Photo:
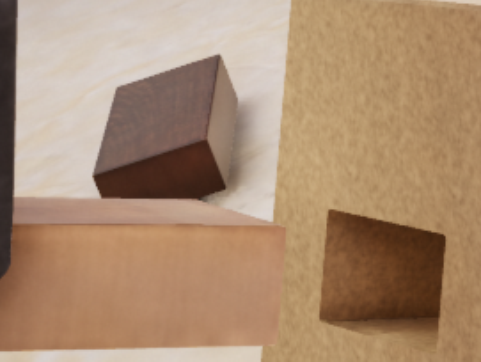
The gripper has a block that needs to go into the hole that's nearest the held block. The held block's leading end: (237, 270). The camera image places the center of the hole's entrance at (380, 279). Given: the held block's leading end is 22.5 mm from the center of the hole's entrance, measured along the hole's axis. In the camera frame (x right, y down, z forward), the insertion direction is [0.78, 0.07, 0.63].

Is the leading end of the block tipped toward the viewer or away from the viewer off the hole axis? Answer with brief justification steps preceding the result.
If it were straight, the block would be seen about 57° from end-on
It's seen about 63° from end-on
Its rear end leans 63 - 57 = 6° away from the viewer, so its leading end points toward the viewer
Final answer: toward

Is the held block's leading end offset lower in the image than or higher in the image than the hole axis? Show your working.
Leading end at (237, 270), hole at (380, 279)
Gap along the axis ≈ 22.5 mm
Pushed straight in, it lands at (380, 267)
Its miss has a component of 11.8 px toward the top of the picture
Scale that way ≈ 7.66 px/mm
Offset = 11.8 / 7.66 = 1.5 mm
Final answer: higher

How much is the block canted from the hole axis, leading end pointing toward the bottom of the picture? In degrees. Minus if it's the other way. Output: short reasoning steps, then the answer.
Leading end at (237, 270)
20 mm back along its center line: (89, 270)
If it were straight, that would be at (97, 272)
The difference has a component of 2.5 px toward the top of the picture
At about 8.36 px/mm, that's 2.5 / 8.36 = 0.3 mm
Its rear end leans asin(0.3 / 20) = 1° that way, so its leading end points toward the bottom of the picture
Final answer: +1

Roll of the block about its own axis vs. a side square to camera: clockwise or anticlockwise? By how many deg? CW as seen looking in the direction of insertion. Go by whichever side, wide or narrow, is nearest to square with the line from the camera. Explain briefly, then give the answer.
Across its leading end, its midline runs from (232, 328) to (242, 212)
Square to the camera, that would run from (236, 329) to (238, 211)
So it's rolled about 9° clockwise
Final answer: 9° clockwise
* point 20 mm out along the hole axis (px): (253, 282)
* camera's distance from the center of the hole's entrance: 31.0 cm
